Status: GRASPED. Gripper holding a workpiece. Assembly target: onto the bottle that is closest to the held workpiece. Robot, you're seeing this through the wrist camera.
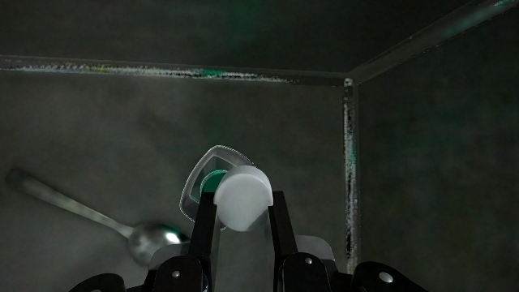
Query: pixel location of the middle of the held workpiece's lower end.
[245, 191]
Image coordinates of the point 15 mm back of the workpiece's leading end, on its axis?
[243, 201]
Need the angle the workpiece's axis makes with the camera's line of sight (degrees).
15°
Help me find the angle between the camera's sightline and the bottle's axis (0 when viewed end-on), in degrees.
9°
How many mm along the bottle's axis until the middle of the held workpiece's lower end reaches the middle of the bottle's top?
Hard to tell from nearly end-on: probably 0 to 10 mm. A side view would help.
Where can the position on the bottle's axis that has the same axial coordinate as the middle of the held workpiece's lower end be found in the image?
[224, 196]
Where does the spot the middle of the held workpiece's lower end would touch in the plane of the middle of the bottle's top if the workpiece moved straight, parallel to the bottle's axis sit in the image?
[243, 189]
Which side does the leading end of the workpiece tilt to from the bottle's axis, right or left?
Right
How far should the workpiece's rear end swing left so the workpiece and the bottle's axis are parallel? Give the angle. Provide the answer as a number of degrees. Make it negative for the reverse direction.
-11
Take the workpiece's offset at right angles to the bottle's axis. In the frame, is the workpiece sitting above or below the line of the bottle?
Above
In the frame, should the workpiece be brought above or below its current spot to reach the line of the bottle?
Below
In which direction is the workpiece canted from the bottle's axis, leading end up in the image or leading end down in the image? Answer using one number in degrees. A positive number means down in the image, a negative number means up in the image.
-8
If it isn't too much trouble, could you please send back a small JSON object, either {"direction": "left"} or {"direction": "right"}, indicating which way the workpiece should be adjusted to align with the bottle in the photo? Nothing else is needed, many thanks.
{"direction": "left"}
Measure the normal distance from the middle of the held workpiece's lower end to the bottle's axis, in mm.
9 mm
